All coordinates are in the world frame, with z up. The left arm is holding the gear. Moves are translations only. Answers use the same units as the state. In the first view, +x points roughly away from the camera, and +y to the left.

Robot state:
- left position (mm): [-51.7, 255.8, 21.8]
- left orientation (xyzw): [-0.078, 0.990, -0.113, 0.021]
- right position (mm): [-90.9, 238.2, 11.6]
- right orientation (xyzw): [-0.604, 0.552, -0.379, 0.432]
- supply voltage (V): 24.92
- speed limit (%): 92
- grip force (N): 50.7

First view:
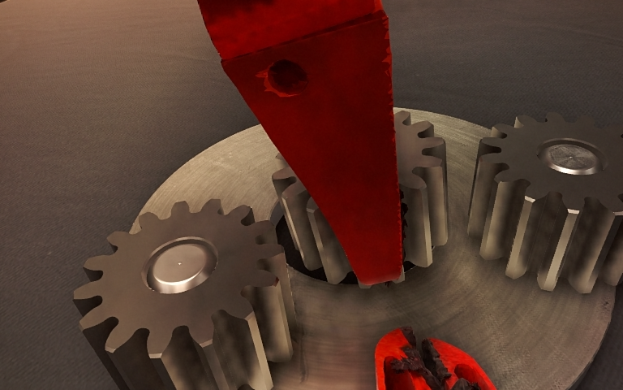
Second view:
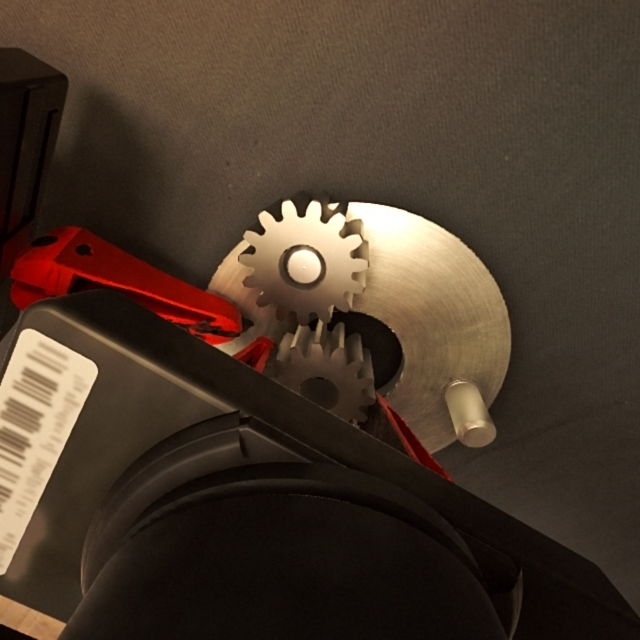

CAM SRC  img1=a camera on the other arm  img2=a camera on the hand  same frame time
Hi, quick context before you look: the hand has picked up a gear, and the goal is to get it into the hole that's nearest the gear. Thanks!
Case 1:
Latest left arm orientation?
[-0.078, 0.990, -0.113, 0.021]
